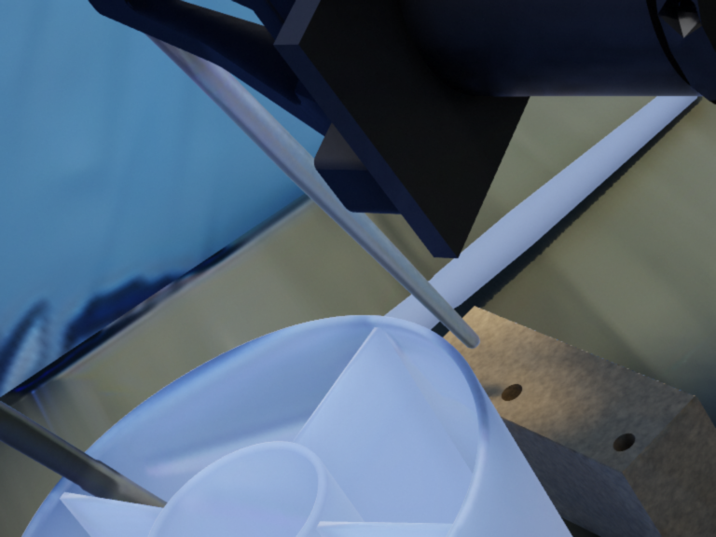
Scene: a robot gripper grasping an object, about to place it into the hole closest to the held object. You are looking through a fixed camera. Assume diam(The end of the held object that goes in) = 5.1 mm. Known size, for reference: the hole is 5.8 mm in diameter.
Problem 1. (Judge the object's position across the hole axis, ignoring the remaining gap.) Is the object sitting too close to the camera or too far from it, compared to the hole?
Too close
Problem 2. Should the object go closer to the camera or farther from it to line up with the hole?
Farther
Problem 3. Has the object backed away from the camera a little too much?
No
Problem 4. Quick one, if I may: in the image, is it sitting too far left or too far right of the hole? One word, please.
left
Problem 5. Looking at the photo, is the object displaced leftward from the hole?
Yes
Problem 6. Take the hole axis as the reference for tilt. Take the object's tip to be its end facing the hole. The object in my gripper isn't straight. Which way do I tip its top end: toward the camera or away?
Away from the camera.
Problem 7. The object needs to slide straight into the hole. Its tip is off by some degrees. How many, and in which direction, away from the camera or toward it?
2 degrees, away from the camera.
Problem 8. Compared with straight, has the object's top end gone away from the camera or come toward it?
Toward
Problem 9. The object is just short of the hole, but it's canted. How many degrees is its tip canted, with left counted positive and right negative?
-10°
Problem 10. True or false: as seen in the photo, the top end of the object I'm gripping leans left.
True
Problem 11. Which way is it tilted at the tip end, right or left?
right
